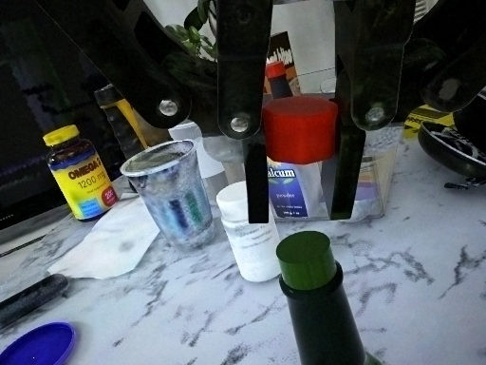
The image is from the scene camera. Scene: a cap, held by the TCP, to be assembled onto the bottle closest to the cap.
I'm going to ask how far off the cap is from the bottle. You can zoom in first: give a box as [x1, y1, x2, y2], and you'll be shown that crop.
[180, 100, 400, 320]
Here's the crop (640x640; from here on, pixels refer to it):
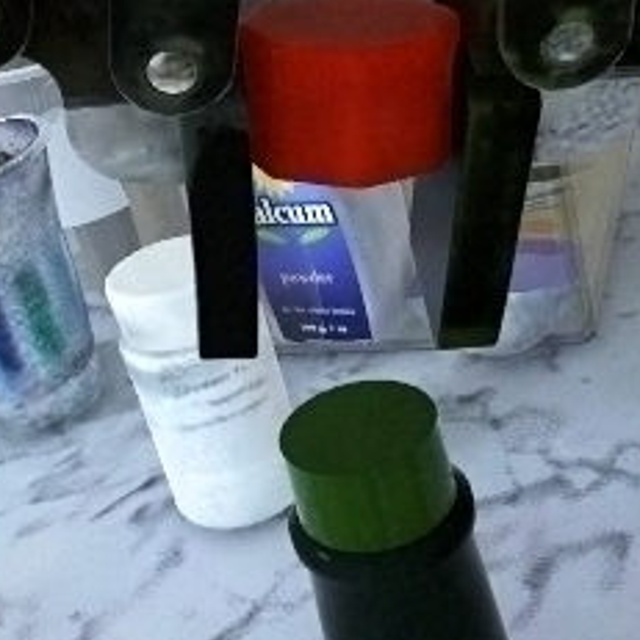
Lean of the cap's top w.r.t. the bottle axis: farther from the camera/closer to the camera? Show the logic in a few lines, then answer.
If it were straight, the cap would be seen about 69° from end-on
It's seen about 67° from end-on
Its top leans 69 - 67 = 2° closer to the camera, so its bottom points farther from the camera
=> closer
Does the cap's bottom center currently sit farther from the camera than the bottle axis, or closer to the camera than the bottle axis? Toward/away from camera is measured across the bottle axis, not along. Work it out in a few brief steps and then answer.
Bottom at x=346, y=143, bottle at x=356, y=425
Gap along the axis ≈ 37.1 mm
Pushed straight on, it lands at x=415, y=416
Its miss has a component of 5.5 px closer to the camera
Scale that way ≈ 4.56 px/mm
Offset = 5.5 / 4.56 = 1.2 mm
=> closer
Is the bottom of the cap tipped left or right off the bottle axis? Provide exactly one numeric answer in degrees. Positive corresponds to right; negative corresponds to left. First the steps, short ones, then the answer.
Bottom at x=346, y=143
10 mm back along its center line: x=346, y=57
If it were straight, that would be at x=324, y=59
The difference has a component of 21.7 px right
At about 9.45 px/mm, that's 21.7 / 9.45 = 2.3 mm
Its top leans asin(2.3 / 10) = 13° that way, so its bottom points left
=> -13
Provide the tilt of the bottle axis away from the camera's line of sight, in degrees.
56°
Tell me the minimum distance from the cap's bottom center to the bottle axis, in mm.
7.4 mm
